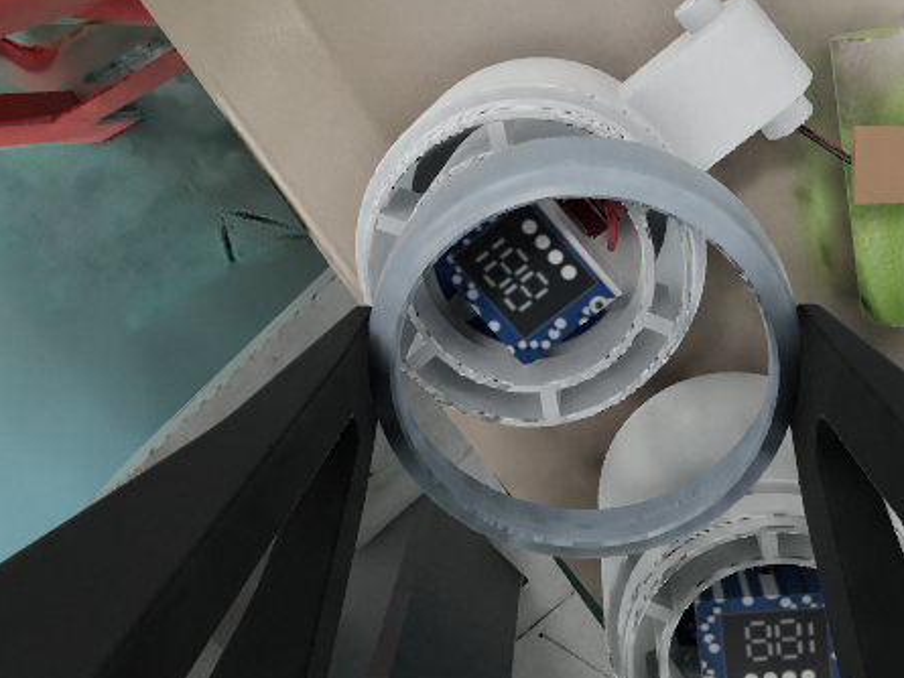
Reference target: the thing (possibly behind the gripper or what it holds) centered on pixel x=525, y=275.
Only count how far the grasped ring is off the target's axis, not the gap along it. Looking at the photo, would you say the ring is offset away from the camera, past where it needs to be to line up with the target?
Yes
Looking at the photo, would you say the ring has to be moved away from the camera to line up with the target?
No
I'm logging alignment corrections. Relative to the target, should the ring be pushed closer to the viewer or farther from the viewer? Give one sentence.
It should be pushed closer to the viewer.
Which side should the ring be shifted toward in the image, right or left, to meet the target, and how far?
Left, 9.1 mm
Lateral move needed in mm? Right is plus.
-9.1 mm
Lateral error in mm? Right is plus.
9.1 mm
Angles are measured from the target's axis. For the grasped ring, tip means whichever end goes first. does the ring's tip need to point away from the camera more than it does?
yes
